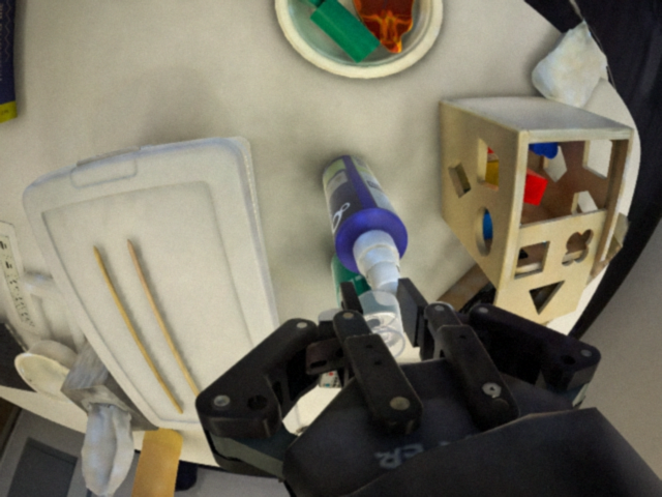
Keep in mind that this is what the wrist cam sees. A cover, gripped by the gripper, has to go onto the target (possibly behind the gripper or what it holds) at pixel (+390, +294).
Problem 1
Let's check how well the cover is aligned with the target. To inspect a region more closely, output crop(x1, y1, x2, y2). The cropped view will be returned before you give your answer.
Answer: crop(290, 270, 410, 390)
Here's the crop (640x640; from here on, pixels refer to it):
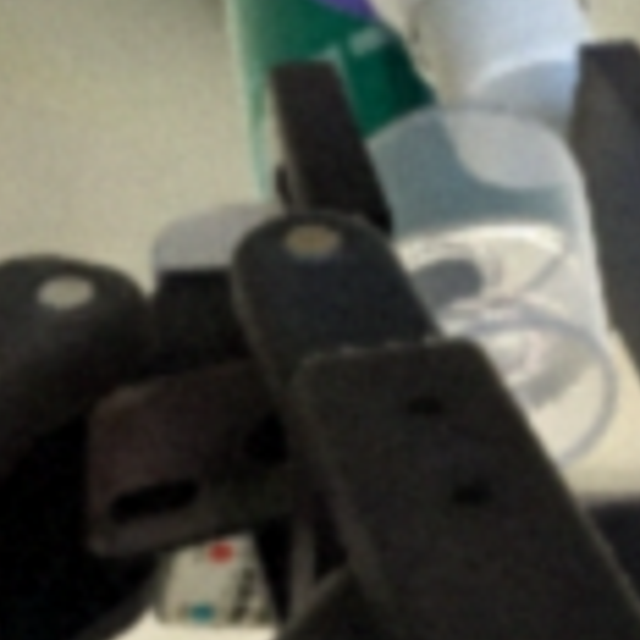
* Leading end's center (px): (456, 212)
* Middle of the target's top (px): (538, 128)
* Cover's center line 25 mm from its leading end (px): (499, 363)
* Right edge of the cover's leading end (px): (579, 171)
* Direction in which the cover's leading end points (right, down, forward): [-0.03, -0.37, 0.93]
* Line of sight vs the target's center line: 43°
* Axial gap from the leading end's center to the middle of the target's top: 6.2 mm
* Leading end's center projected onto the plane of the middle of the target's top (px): (445, 171)

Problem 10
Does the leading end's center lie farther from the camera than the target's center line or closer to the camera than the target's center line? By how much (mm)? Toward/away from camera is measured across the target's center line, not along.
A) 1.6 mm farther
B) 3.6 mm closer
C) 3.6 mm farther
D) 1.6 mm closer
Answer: A

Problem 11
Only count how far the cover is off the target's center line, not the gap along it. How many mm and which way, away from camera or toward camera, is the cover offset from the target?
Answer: 1.6 mm away from the camera.

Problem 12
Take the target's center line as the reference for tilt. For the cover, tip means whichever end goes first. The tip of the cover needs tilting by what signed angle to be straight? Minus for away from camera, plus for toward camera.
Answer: +11°

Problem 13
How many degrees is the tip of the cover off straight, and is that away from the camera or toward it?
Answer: 11°, away from the camera

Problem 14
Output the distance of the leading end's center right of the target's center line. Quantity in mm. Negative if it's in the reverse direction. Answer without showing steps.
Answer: -10.4

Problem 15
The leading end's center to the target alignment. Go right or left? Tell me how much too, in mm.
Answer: Right, 10.4 mm
